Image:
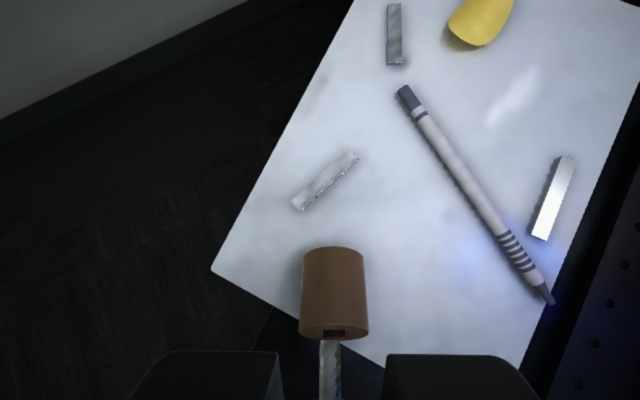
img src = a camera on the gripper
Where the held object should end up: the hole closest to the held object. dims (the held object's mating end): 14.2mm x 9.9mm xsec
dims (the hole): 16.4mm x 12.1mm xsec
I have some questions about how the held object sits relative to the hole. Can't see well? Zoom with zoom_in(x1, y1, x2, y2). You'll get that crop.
zoom_in(290, 290, 400, 400)
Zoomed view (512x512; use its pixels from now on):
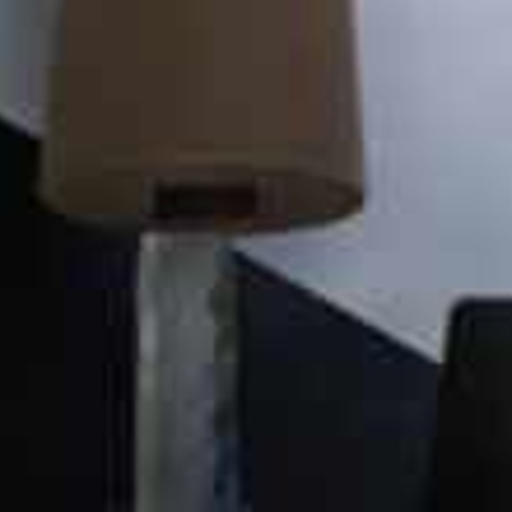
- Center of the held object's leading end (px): [183, 243]
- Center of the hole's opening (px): [203, 202]
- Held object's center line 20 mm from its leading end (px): [184, 453]
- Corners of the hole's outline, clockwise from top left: [146, 184], [257, 185], [255, 218], [153, 218]
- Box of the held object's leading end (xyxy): [138, 229, 232, 255]
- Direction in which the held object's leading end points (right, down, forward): [0.02, -0.81, 0.58]
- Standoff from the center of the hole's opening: 4.3 mm
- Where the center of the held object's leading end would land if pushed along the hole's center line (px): [183, 202]
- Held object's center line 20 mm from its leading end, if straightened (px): [183, 453]

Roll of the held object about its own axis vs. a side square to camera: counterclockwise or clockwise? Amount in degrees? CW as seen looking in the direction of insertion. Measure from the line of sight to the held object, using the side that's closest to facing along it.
Clockwise, 3°

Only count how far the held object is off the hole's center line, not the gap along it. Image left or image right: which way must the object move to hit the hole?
Image right

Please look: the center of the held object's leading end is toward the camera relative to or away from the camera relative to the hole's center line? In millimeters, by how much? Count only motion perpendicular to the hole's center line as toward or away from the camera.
Hard to tell from this view: somewhere between 3.0 mm toward and 7.0 mm away. I'd look again from closer, or from another side.

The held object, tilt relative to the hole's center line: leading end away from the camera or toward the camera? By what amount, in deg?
Toward, 1°
